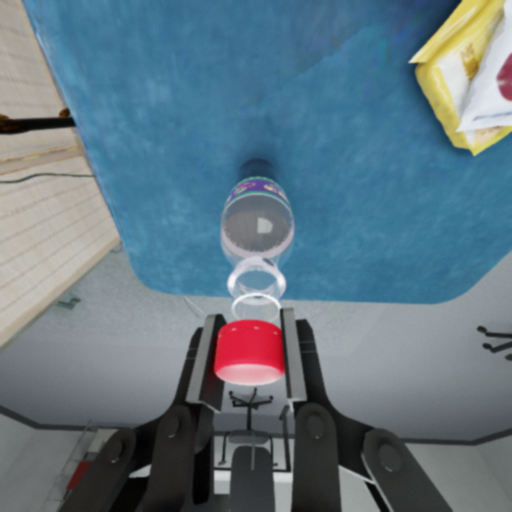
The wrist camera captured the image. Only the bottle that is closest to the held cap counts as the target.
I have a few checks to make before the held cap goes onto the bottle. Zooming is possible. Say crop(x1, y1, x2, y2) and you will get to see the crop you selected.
crop(190, 250, 330, 390)
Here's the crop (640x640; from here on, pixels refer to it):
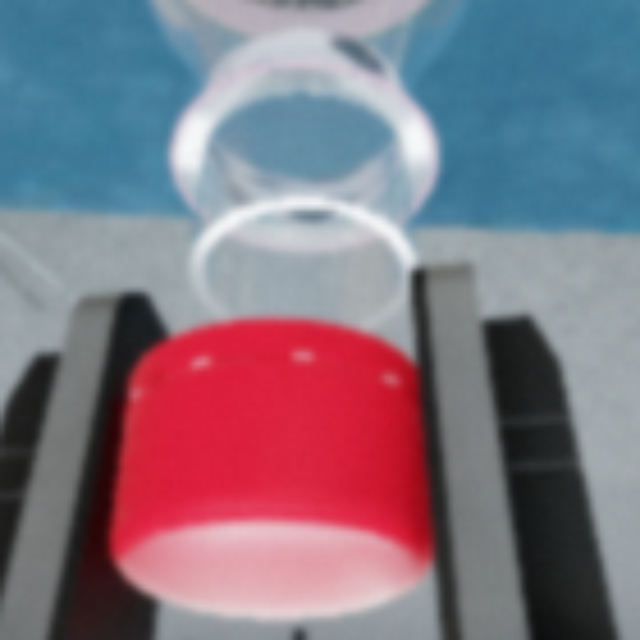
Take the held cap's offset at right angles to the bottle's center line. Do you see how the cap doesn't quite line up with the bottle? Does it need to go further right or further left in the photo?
It needs to go further right.
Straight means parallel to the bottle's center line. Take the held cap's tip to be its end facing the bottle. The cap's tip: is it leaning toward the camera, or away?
toward
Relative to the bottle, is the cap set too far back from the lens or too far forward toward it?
Too far back from the lens, 7 mm.
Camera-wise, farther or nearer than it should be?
Farther
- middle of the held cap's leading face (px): [277, 392]
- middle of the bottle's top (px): [303, 275]
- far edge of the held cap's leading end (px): [277, 452]
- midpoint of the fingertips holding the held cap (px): [286, 372]
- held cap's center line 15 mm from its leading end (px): [273, 551]
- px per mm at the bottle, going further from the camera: 5.8
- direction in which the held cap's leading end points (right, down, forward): [0.01, -0.68, 0.74]
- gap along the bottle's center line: 10 mm
